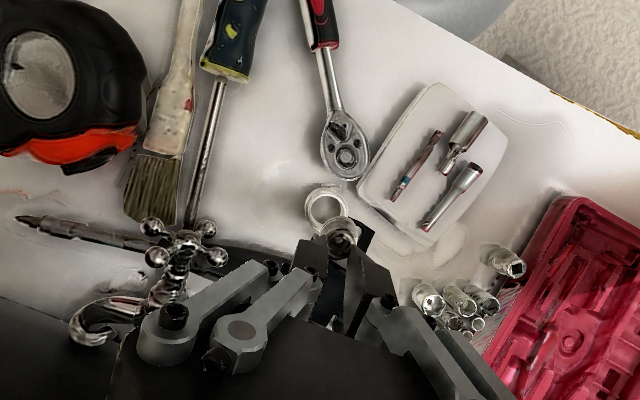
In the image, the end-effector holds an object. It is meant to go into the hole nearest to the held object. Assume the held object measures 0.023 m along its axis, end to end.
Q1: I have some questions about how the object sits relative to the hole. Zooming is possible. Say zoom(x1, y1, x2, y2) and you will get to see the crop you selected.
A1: zoom(280, 160, 380, 260)
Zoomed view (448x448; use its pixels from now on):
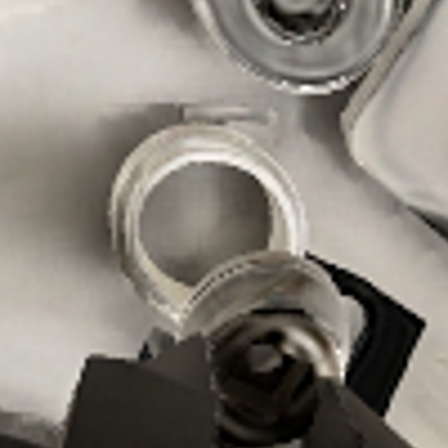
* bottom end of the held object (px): (259, 324)
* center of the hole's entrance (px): (211, 237)
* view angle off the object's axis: 13 degrees
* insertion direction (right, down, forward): [-0.08, -0.10, 0.99]
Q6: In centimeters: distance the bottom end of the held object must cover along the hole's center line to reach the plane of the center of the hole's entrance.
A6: Hard to tell from nearly end-on: about 1.10 to 3.50 cm. A side view would help.
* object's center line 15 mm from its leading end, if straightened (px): (276, 348)
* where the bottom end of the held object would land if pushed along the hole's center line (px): (236, 290)
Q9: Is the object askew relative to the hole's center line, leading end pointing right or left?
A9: right
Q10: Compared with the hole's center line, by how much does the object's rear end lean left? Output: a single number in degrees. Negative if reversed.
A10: 5
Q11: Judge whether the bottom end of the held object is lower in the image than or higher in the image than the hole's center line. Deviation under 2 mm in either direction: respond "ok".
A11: lower
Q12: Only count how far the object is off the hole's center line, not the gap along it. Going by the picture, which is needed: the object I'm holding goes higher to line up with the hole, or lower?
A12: higher
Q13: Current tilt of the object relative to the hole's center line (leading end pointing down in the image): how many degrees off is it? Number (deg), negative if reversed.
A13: -2
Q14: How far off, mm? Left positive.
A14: -3.4 mm
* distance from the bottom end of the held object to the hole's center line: 0.81 cm
